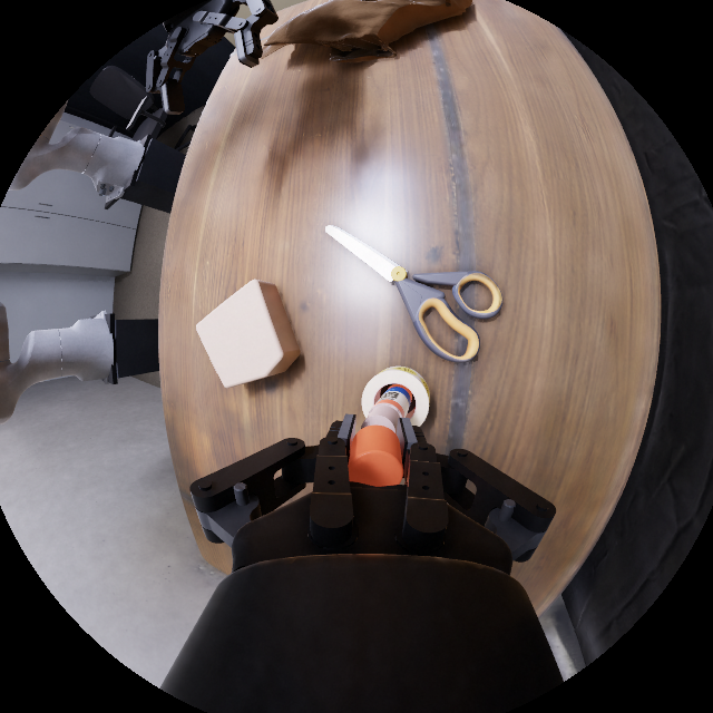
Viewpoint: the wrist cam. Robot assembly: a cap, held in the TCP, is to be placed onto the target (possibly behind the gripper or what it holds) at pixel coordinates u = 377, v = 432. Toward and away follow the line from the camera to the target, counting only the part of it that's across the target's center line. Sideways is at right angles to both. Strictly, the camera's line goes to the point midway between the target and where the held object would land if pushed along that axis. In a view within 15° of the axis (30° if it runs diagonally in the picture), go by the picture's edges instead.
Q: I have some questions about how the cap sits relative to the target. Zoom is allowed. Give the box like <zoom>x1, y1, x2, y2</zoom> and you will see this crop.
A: <zoom>330, 380, 450, 500</zoom>
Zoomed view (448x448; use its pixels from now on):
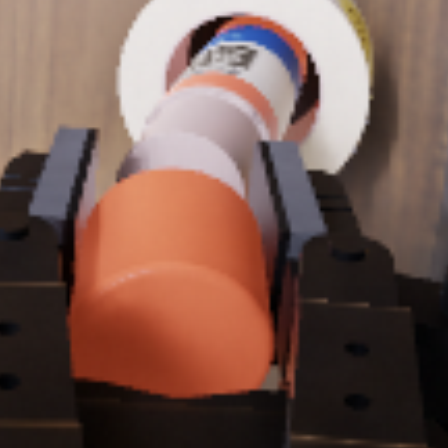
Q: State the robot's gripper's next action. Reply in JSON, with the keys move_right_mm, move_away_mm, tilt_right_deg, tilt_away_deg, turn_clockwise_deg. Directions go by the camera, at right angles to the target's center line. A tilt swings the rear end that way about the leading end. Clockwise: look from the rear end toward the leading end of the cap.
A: {"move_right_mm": -3.3, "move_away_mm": 4.7, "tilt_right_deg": -13, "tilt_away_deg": 2, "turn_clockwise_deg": 0}
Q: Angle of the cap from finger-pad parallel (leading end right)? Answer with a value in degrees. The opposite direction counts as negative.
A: 0
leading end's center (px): [171, 246]
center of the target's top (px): [179, 194]
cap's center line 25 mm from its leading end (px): [169, 339]
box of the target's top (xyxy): [114, 132, 245, 254]
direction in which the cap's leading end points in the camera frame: [0.08, -0.17, 0.98]
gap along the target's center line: 28 mm
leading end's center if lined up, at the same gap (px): [139, 259]
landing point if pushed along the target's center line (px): [207, 182]
